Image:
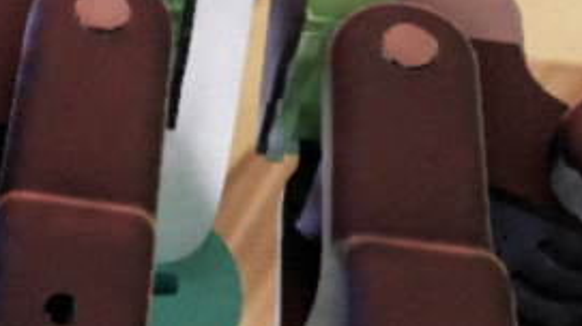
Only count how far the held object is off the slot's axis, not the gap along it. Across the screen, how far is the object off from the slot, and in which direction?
5 mm to the right

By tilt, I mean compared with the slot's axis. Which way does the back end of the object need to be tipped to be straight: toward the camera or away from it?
The back end needs to be tipped away from the camera.

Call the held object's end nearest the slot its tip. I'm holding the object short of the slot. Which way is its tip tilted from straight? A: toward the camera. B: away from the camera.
B

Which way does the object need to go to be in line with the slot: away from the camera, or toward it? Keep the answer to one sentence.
It needs to go toward the camera.

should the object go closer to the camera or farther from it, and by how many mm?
closer to the camera, 4 mm
